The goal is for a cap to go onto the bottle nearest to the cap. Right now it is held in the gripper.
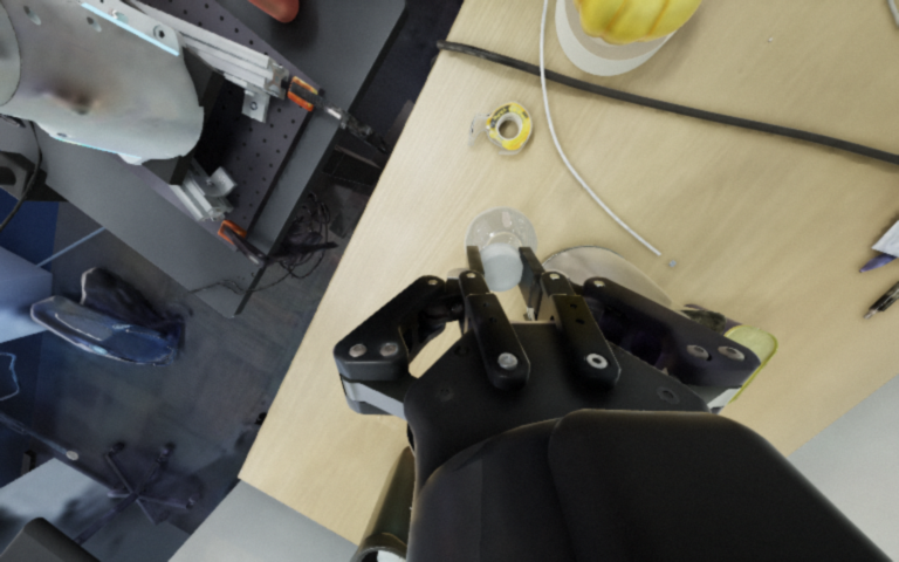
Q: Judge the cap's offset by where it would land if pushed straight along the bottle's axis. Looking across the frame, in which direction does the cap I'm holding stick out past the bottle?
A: To the left.

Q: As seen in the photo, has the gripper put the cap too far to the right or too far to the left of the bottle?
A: It has put it too far to the left.

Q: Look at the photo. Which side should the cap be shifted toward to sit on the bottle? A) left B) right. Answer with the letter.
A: B

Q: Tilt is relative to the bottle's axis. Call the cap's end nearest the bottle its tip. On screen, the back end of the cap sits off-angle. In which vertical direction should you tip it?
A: Up

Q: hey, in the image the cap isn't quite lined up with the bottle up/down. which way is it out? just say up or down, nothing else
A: down

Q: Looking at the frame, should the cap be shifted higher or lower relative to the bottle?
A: Higher

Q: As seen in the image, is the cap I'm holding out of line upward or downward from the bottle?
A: downward
